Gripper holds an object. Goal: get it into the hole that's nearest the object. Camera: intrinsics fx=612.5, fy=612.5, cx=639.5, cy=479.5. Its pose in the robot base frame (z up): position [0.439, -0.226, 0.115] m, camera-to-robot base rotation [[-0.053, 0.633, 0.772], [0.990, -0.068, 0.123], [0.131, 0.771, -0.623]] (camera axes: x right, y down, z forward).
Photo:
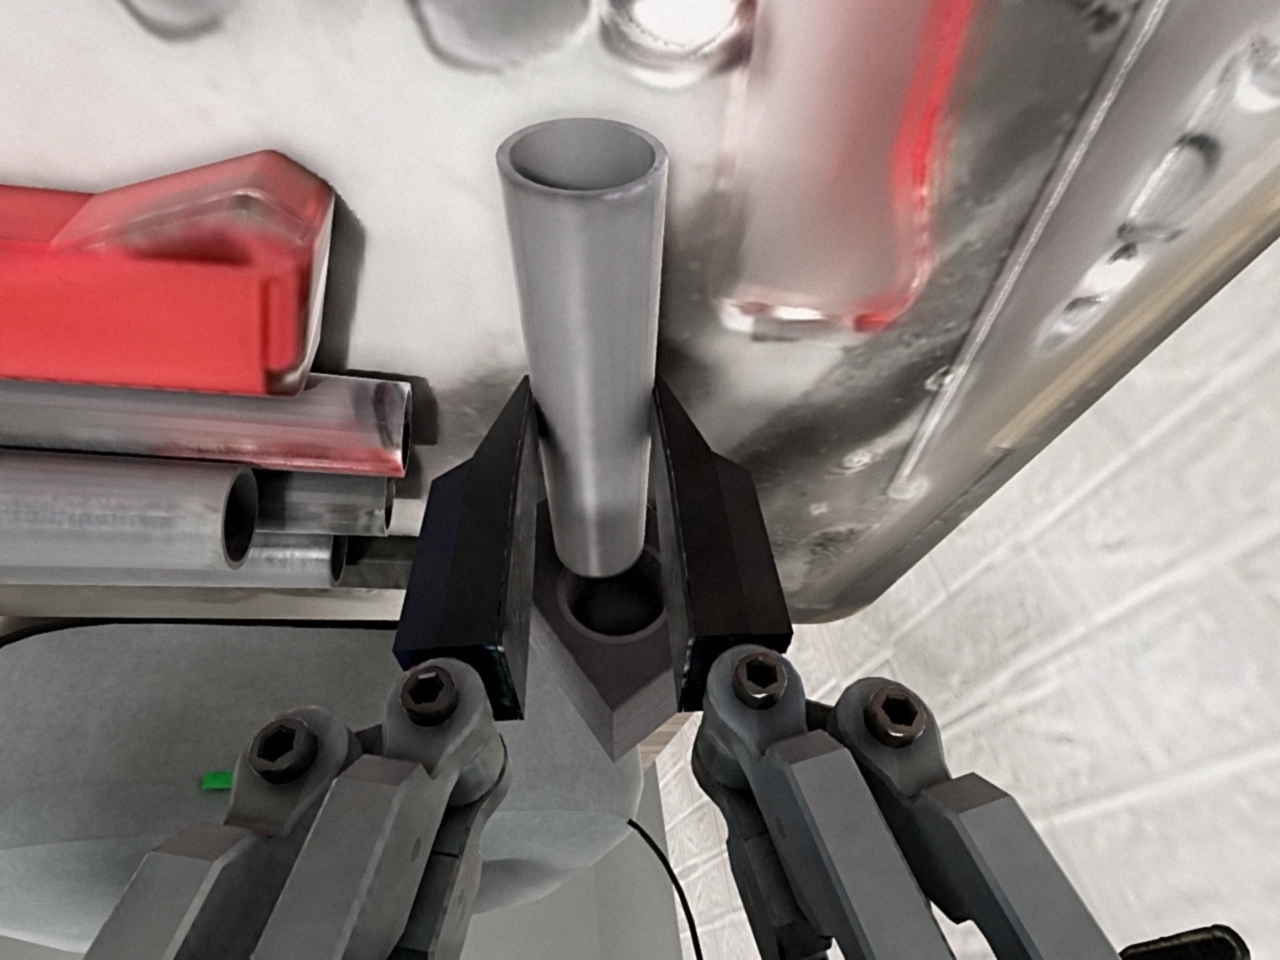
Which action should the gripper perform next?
Move the object 4 mm right and 9 mm closer to the camera. Then guide it straight in.
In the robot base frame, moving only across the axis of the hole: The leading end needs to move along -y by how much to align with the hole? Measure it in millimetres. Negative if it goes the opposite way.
-3
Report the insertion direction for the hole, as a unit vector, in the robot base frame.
[1.00, 0.03, 0.00]
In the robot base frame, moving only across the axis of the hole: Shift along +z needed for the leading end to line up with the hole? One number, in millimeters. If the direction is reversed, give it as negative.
9
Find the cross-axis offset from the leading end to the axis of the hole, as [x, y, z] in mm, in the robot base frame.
[-0.1, 3.3, 9.2]
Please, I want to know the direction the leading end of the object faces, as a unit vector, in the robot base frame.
[1.00, 0.03, -0.02]
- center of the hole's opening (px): (616, 586)
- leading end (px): (599, 539)
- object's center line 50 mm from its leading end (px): (592, 390)
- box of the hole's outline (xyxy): [564, 542, 669, 635]
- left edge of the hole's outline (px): (564, 588)
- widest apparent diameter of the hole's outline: 105 px
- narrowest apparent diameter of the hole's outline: 92 px
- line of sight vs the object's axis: 32 degrees
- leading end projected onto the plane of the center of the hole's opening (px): (600, 556)
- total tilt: 1 degree
